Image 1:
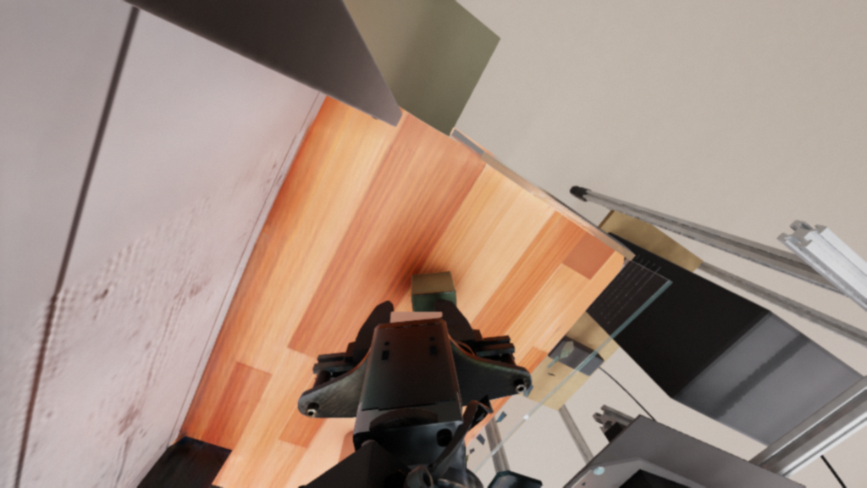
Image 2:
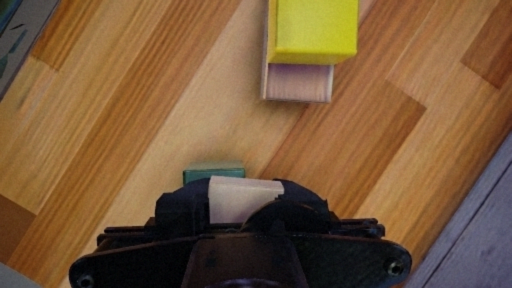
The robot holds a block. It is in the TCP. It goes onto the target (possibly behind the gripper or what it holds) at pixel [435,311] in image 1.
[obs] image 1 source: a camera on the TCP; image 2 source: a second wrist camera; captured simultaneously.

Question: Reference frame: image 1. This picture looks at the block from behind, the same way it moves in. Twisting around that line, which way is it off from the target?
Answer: Clockwise.
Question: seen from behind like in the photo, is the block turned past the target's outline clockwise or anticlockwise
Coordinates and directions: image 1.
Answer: clockwise
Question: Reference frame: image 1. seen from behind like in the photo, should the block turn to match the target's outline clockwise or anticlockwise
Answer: anticlockwise
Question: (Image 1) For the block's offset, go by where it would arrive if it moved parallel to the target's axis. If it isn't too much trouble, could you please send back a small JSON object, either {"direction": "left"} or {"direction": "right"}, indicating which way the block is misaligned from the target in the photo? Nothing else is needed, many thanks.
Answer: {"direction": "left"}
